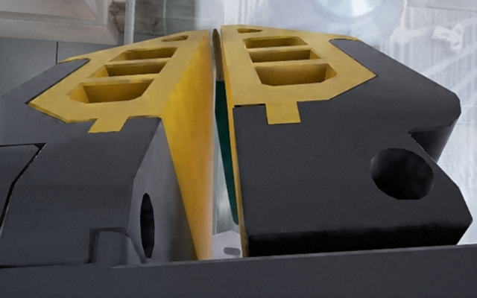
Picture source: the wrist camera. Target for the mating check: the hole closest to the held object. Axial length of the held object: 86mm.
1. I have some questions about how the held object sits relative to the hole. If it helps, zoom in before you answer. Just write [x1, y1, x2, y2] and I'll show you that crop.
[190, 150, 320, 280]
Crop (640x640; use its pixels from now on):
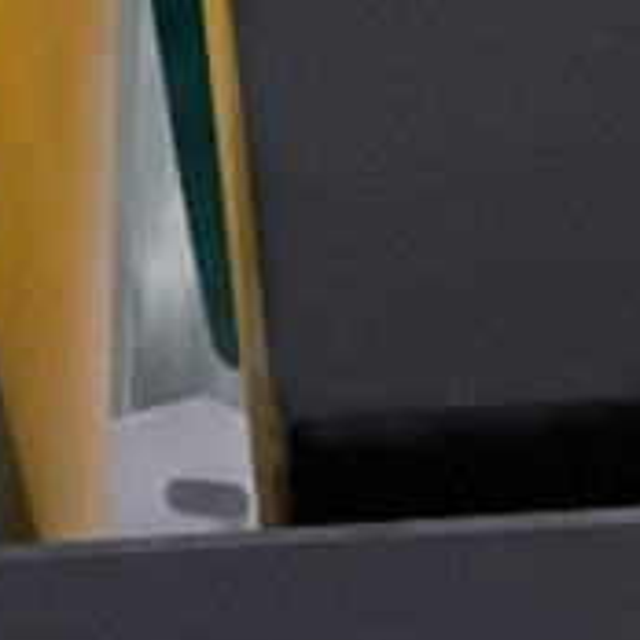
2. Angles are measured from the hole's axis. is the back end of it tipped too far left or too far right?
left
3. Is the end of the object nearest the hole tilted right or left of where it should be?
right
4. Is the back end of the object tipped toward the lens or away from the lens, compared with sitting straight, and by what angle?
Toward the lens, 21°
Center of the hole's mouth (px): (208, 499)
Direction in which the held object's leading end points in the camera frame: [0.07, 0.69, 0.72]
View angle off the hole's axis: 49 deg
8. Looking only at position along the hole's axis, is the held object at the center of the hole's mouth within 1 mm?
No
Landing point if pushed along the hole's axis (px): (206, 498)
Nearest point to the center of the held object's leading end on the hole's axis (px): (237, 362)
